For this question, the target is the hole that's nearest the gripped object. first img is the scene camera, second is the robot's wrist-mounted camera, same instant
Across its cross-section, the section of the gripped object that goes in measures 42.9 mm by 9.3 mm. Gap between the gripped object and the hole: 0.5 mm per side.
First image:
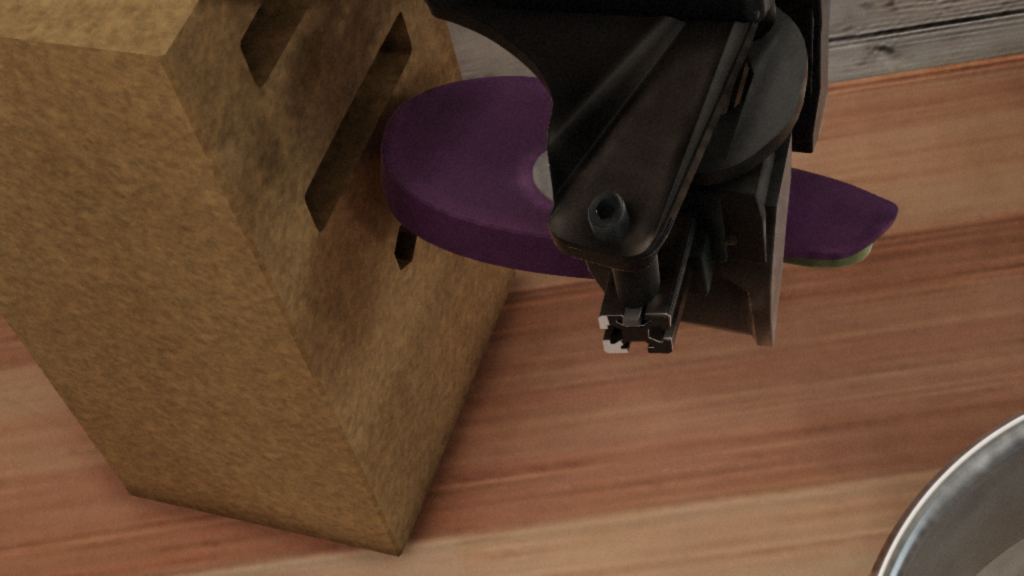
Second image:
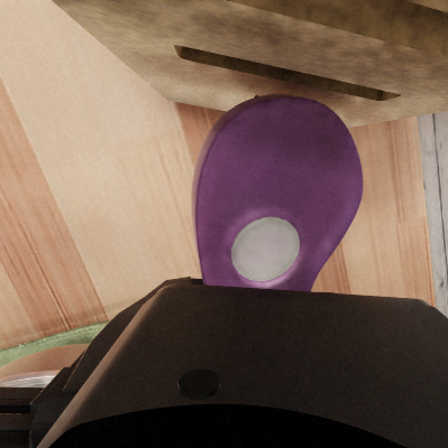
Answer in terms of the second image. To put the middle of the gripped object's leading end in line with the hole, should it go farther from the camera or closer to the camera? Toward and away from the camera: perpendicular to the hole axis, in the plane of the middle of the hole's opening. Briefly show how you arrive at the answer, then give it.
The second image: leading end at (291, 94), hole at (291, 76)
The first image: leading end at (385, 142), hole at (361, 119)
Let g be the gap along the axis, d the offset away from the second image's camera, and s the offset to the right in the second image
s ≈ 0.4 mm
In the second image it looks 3.5 mm out along the axis: 0.98 g + 0.21 d = 3.5
In the first image it looks 3.4 mm across the axis (down is positive): 0.52 d - 0.86 s = 3.4
Solving: g = 2.0 mm, d = 7.2 mm
Final answer: closer
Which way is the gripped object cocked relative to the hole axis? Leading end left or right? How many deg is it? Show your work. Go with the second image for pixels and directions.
Leading end at (291, 94)
30 mm back along its center line: (278, 220)
If it were straight, that would be at (271, 226)
The difference has a component of 6.7 px right
At about 4.02 px/mm, that's 6.7 / 4.02 = 1.7 mm
Its back end leans asin(1.7 / 30) = 3° that way, so its leading end points left
Final answer: left, 3°
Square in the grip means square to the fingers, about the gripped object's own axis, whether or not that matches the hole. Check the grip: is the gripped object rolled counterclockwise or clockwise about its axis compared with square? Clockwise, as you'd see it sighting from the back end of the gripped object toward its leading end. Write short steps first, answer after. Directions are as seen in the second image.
Across its leading end, its midline runs from (257, 91) to (321, 97)
Square in the fingers, that would run from (256, 90) to (325, 98)
So it's rolled about 17° clockwise
Final answer: clockwise
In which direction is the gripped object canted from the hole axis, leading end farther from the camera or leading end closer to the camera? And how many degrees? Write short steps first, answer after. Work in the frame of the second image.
If it were straight, the gripped object would be seen about 80° from end-on
It's seen about 91° from end-on
Its back end leans 91 - 80 = 11° farther from the camera, so its leading end points closer to the camera
Final answer: closer, 11°
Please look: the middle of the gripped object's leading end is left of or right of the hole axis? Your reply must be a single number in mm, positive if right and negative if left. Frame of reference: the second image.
0.4
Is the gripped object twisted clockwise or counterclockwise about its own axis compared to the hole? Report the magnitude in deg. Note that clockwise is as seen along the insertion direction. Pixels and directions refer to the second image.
clockwise, 12°
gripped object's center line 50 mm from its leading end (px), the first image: (669, 194)
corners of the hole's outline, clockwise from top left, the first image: (400, 8), (413, 50), (320, 236), (302, 196)
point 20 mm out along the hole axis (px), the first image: (470, 133)
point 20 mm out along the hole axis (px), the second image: (277, 177)
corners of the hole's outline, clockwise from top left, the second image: (172, 43), (404, 94), (381, 101), (179, 58)
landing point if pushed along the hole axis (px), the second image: (292, 84)
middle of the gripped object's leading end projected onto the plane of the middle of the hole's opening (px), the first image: (374, 140)
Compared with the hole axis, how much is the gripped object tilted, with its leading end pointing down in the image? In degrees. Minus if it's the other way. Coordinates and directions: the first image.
-3
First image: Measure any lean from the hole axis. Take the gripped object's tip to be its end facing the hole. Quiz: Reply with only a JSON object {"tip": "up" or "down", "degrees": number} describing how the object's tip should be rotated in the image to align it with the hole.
{"tip": "down", "degrees": 3}
